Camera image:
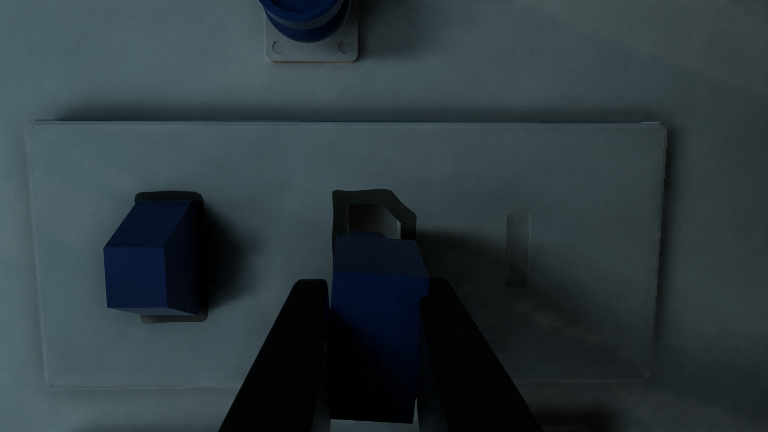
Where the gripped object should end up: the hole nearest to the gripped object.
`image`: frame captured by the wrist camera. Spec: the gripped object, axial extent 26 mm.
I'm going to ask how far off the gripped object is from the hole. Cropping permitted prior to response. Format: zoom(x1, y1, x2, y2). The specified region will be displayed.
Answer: zoom(270, 190, 500, 420)
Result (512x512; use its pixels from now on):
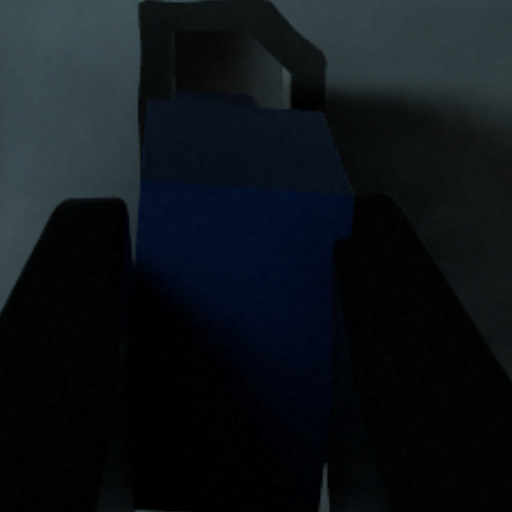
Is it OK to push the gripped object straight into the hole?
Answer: No. Tilt the gripped object's rear end 8° up in the image, pivoting on its leading end. Shift the gripped object 1 mm right and 3 mm up in the image. Then push it straight in.
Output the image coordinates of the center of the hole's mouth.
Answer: (231, 140)
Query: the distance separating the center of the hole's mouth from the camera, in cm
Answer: 10.2 cm
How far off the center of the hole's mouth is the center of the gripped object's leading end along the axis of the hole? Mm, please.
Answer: Unclear from nearly end-on: about 5 to 16 mm. A side view would settle it.
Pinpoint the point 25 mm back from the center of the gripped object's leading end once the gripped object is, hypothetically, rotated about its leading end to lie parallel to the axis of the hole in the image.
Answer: (222, 295)
